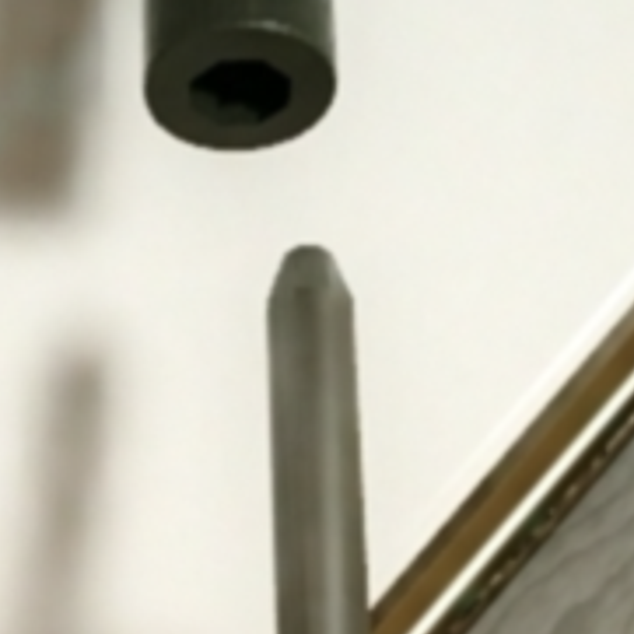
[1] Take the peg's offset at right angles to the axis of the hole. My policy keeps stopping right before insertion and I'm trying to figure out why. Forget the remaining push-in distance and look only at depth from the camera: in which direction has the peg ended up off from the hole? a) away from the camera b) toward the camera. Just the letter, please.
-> a
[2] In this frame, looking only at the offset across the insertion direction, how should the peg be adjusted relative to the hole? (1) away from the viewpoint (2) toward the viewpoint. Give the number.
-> 2
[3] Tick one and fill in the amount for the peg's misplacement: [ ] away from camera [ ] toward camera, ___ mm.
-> Away from camera, 7.7 mm
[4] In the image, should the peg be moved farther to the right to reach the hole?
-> No
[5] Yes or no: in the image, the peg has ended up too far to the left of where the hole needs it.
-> No
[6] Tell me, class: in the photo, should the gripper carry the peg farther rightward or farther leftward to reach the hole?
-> It should carry it farther leftward.
